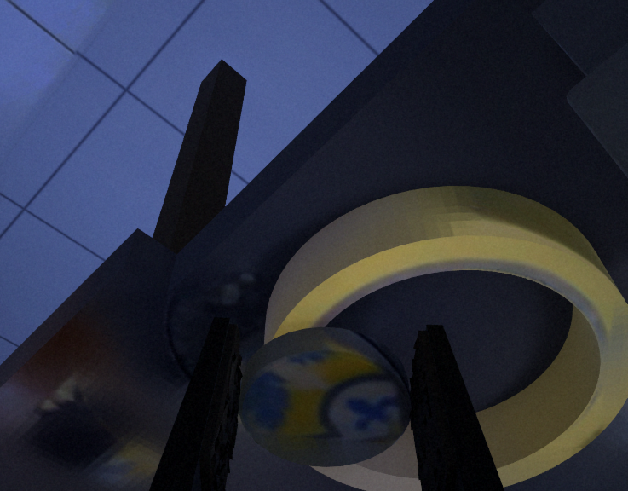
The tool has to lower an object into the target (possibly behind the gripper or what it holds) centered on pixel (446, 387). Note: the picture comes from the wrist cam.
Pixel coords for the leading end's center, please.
(324, 383)
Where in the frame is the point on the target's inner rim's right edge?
(600, 370)
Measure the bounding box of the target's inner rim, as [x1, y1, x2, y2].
[299, 271, 599, 478]
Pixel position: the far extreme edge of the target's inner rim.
(452, 478)
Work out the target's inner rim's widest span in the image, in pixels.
305
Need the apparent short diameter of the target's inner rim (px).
205
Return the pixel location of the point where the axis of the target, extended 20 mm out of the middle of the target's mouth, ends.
(461, 448)
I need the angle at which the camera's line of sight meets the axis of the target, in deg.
49
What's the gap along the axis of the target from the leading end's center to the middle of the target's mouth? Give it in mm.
2.1 mm
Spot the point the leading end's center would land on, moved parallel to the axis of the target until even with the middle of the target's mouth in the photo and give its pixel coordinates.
(324, 377)
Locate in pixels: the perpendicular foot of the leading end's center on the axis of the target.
(448, 393)
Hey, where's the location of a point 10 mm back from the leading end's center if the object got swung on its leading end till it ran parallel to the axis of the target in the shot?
(325, 412)
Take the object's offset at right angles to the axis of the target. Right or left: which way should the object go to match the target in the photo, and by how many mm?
Right, 32.3 mm
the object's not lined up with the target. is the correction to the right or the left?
to the right
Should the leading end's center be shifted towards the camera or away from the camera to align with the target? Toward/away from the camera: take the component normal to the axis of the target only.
Away
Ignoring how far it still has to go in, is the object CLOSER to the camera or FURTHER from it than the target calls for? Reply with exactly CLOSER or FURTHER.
CLOSER
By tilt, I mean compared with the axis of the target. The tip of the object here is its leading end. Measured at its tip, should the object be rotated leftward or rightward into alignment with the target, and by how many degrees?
Leftward, 2°
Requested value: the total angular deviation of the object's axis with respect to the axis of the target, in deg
2
